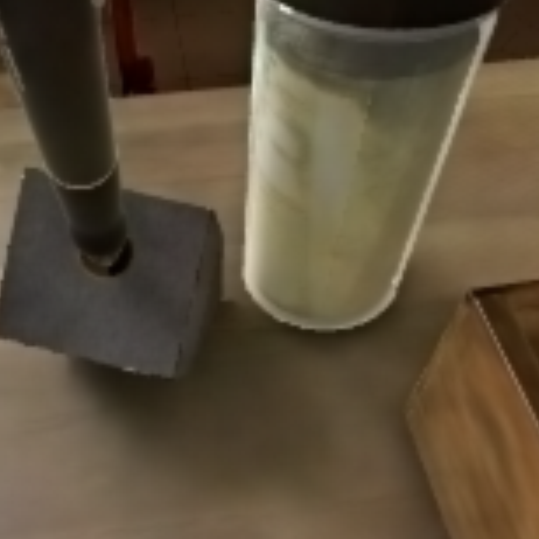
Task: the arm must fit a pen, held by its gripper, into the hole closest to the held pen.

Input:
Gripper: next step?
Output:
Swing the pen's rear end 9° left and 11° down in the image, pivoting on its leading end. Move the pen 0.24 cm up in the image. Then slide it straight in.

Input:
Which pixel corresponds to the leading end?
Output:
(107, 261)

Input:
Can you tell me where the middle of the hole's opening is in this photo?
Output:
(105, 250)

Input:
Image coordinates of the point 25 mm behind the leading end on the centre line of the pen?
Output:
(96, 220)

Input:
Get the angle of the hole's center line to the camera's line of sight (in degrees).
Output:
15

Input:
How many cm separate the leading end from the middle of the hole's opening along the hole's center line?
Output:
Can't tell exactly from this far: about 0.00 to 0.70 cm. A closer look would help.

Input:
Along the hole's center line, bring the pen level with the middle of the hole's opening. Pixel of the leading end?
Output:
(107, 261)

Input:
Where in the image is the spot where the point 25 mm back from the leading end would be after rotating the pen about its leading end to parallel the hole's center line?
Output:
(76, 247)

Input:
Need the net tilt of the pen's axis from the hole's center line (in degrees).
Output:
15
